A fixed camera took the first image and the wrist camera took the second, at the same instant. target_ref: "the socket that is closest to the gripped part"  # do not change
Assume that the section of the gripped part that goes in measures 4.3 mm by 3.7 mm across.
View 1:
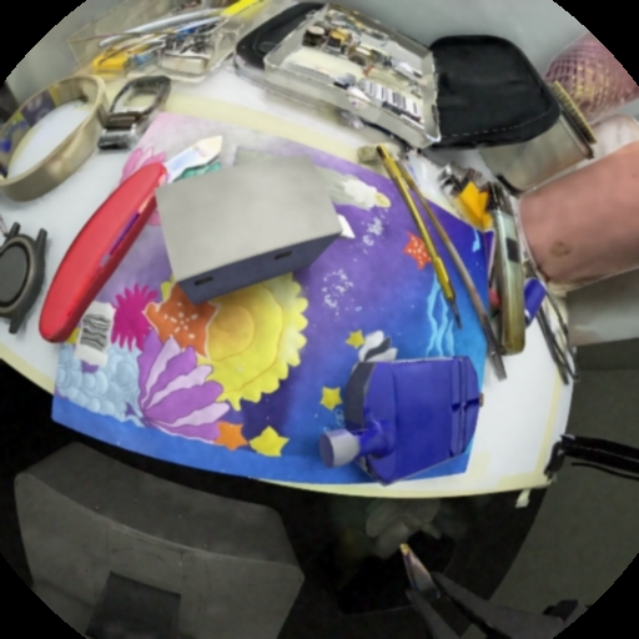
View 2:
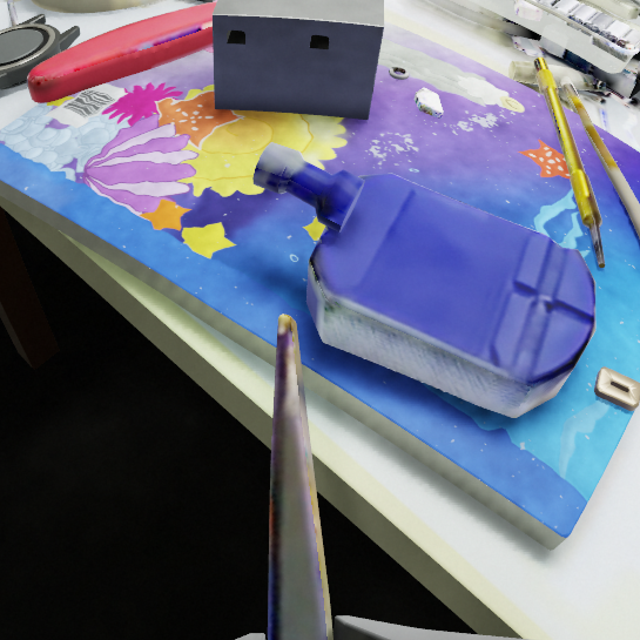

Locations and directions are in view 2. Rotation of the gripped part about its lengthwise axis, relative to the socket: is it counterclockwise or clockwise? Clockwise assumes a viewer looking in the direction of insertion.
Counterclockwise
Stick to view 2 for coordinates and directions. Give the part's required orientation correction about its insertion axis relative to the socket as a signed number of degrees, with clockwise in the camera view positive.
22°
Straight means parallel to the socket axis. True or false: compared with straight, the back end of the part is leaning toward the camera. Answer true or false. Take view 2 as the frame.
false
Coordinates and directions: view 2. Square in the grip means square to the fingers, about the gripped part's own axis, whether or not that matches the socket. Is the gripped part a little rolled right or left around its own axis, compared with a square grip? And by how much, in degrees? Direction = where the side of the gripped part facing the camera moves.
21 degrees left
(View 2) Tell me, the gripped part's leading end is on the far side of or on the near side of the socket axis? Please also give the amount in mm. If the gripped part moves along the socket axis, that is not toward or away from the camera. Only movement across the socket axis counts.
6.8 mm to the near side
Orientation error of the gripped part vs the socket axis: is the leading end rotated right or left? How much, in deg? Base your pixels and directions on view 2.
7 degrees left
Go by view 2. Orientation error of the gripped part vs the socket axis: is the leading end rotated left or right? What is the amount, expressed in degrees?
7 degrees left
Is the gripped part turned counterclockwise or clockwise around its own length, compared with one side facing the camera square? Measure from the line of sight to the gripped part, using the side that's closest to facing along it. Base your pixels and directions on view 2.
Counterclockwise
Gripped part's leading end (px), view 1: (403, 547)
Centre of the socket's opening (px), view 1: (283, 255)
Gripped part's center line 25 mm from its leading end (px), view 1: (413, 564)
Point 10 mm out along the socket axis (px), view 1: (295, 286)
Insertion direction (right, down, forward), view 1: [-0.36, -0.93, -0.01]
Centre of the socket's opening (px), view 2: (319, 42)
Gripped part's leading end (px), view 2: (286, 315)
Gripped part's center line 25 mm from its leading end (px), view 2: (292, 450)
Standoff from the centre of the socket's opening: 111.1 mm
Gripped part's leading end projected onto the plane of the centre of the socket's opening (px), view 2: (319, 22)
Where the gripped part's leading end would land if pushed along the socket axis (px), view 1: (286, 247)
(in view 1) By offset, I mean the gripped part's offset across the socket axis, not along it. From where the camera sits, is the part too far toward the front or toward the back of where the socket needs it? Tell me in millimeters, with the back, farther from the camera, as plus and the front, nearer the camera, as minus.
-6.7 mm
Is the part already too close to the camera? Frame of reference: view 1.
Yes
